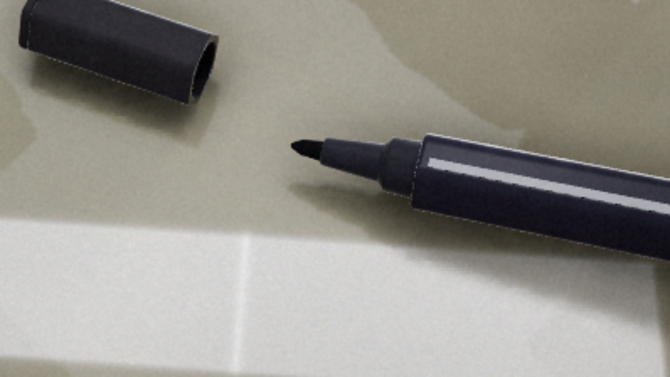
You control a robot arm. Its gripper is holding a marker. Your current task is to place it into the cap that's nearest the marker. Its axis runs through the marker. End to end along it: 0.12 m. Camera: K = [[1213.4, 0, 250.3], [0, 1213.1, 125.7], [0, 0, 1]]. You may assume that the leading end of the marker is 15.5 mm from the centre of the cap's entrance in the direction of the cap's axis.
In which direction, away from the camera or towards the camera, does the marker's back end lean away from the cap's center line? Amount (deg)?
3° towards
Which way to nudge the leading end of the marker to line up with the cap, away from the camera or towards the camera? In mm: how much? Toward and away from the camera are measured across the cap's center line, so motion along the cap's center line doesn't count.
3.5 mm away
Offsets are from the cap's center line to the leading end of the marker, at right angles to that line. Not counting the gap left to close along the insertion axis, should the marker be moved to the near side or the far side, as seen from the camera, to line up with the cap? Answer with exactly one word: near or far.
far
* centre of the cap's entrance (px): (203, 69)
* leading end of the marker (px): (290, 144)
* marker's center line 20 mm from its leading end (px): (437, 173)
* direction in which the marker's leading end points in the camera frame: [-0.96, -0.19, 0.22]
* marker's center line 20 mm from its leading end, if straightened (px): (432, 193)
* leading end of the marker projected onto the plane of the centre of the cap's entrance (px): (184, 108)
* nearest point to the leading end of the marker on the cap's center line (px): (307, 104)
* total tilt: 8°
